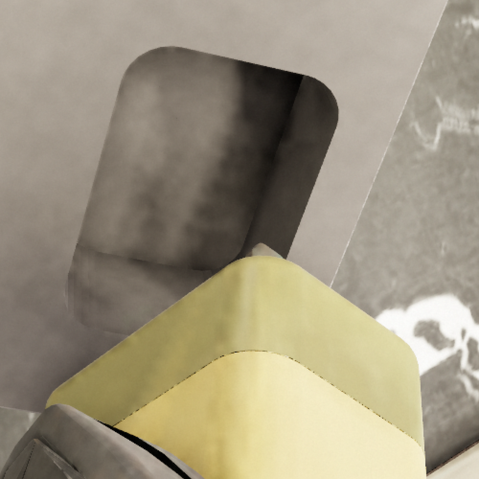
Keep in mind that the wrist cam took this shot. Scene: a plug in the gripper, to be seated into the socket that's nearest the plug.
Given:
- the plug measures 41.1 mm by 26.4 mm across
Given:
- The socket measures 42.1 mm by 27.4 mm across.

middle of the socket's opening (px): (196, 210)
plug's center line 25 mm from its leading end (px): (218, 441)
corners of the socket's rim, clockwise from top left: (133, 36), (352, 85), (249, 356), (55, 322)
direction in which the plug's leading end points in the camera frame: [0.13, -0.67, 0.73]
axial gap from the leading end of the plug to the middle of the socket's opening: 6.2 mm
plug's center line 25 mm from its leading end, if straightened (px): (262, 407)
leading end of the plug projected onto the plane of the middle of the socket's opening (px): (227, 249)
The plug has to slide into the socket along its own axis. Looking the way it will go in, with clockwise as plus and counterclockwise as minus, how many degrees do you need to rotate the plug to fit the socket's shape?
-25°
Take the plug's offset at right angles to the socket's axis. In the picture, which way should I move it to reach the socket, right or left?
left
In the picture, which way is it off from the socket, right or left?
right
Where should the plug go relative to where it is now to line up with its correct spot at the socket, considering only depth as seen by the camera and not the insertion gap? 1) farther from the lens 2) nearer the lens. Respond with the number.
2
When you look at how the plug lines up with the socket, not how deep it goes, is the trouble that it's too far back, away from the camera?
Yes
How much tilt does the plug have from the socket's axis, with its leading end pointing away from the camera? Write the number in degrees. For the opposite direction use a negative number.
-11
